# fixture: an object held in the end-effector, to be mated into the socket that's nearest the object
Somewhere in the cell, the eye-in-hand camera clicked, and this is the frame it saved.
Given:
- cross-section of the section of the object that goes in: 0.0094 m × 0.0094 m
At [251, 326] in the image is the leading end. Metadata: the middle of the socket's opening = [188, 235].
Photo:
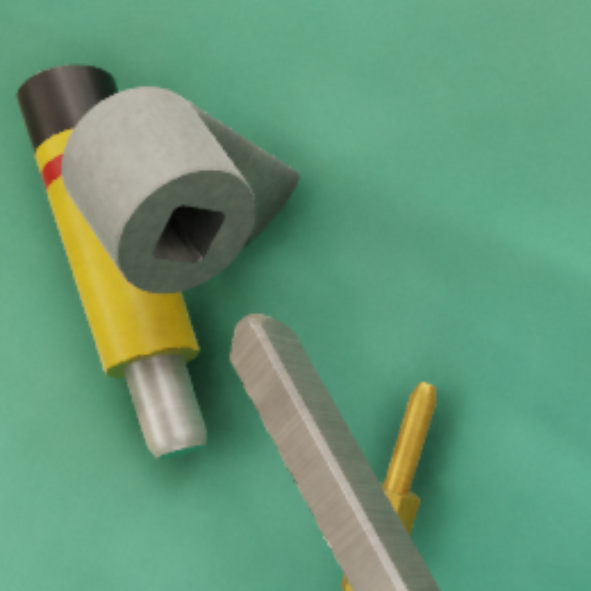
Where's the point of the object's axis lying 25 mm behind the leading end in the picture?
[313, 439]
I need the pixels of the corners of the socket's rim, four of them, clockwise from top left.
[176, 204], [228, 212], [200, 263], [148, 258]
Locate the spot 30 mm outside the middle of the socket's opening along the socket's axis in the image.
[277, 362]
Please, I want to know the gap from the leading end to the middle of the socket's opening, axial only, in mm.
20.4
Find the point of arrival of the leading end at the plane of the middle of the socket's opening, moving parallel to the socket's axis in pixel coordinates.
[192, 241]
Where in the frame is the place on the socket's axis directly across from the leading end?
[248, 320]
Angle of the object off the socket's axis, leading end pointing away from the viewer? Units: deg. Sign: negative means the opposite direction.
+4
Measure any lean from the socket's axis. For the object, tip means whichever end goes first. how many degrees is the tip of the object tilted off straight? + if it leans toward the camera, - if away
-4°
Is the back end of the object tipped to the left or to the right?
left
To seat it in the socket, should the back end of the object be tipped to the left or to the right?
right
